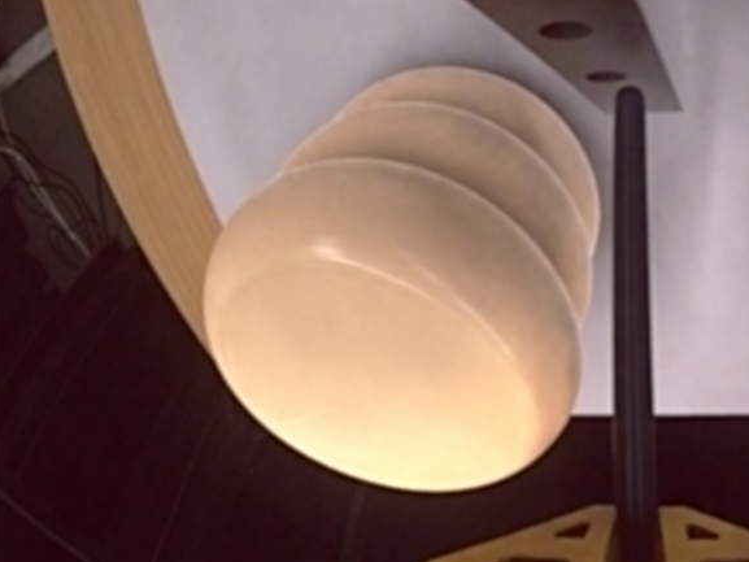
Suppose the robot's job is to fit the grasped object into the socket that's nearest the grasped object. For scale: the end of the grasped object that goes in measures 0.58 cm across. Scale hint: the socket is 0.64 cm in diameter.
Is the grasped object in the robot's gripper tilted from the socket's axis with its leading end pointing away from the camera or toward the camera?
toward
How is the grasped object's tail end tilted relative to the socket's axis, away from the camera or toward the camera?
away
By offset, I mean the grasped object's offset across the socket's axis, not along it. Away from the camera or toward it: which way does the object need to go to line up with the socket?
away
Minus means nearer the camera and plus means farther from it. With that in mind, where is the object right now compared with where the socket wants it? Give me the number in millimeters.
-6.5 mm
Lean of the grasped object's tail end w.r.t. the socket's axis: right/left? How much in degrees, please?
0.4 deg right
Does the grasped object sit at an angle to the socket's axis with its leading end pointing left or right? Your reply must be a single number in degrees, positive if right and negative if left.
-0.4
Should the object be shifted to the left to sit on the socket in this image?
Yes
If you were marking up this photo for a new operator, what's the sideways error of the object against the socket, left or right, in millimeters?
Right, 3.5 mm
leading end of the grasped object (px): (629, 86)
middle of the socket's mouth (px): (605, 77)
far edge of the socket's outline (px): (606, 82)
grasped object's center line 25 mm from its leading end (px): (631, 255)
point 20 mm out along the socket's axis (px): (605, 200)
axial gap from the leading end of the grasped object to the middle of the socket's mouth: 3.4 mm
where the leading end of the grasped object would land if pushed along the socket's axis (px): (629, 64)
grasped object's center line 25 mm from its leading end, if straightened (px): (630, 256)
